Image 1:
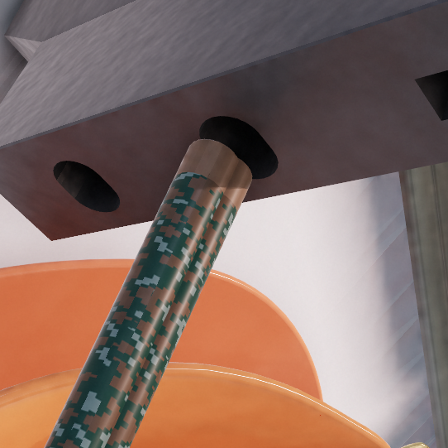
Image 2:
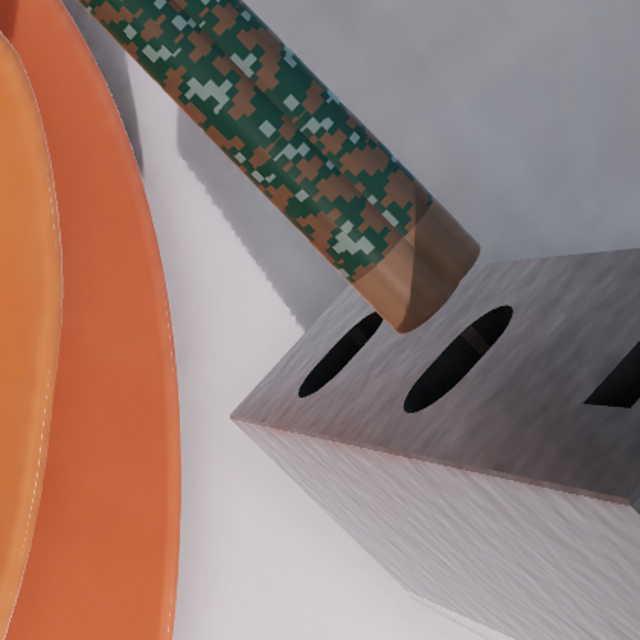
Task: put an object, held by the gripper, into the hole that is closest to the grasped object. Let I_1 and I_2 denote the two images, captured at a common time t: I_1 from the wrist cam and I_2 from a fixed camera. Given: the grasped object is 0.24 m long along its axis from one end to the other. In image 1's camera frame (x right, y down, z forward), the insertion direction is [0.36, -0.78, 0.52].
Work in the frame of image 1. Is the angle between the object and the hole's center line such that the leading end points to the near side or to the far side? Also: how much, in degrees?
Near side, 1 degree
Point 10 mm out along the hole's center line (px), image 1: (220, 188)
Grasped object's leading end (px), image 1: (221, 161)

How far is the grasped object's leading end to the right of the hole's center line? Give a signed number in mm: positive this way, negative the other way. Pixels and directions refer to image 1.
-1.8

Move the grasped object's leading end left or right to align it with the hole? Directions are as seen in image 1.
Right
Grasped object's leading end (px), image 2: (442, 292)

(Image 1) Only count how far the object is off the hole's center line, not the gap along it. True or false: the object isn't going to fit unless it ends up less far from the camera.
False

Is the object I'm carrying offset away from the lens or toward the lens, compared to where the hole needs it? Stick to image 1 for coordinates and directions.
It's offset toward the lens.
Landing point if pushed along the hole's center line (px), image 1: (235, 133)
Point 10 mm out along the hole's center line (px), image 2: (398, 297)
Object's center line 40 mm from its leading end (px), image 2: (187, 29)
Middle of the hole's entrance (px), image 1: (238, 148)
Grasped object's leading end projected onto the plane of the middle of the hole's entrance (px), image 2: (484, 336)
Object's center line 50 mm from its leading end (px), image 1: (107, 405)
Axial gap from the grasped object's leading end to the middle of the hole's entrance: 7.1 mm
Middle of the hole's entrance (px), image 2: (457, 359)
